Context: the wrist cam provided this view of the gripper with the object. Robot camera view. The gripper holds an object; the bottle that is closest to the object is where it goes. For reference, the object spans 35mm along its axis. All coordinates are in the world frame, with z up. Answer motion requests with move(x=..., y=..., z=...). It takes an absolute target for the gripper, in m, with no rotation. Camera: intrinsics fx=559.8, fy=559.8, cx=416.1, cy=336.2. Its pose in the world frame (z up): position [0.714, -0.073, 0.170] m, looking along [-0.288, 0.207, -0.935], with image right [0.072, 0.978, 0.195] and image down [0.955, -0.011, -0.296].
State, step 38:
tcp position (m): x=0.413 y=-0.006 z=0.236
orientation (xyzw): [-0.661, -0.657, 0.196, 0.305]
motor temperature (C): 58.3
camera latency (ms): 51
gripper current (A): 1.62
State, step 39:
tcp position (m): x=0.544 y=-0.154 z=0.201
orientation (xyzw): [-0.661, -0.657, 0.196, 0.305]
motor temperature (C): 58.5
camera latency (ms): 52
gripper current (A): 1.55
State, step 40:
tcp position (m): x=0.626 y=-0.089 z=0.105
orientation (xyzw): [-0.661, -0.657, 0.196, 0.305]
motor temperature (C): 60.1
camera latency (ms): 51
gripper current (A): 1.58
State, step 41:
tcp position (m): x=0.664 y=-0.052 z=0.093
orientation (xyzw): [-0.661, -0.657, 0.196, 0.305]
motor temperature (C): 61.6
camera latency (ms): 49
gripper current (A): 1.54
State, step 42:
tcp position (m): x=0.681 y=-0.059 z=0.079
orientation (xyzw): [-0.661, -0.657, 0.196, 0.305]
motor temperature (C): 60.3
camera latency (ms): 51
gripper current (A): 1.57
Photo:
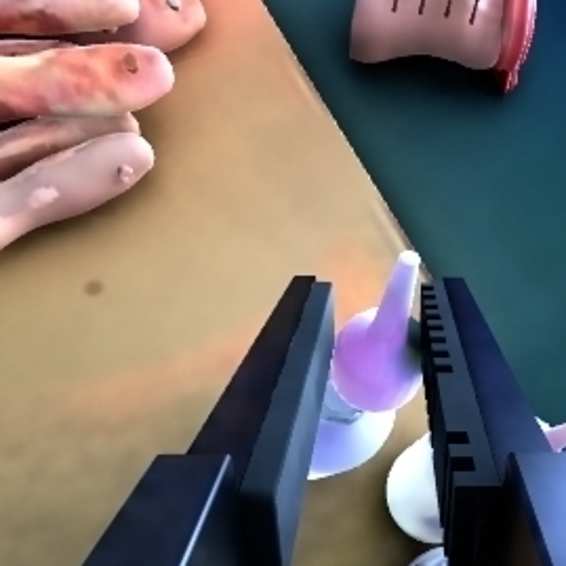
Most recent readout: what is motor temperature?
60.3 C
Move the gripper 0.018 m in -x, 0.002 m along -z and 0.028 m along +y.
move(x=0.663, y=-0.031, z=0.077)
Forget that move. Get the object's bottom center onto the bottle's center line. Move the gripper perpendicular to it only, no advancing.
move(x=0.679, y=-0.063, z=0.079)
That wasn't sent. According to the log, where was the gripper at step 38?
x=0.413 y=-0.006 z=0.236
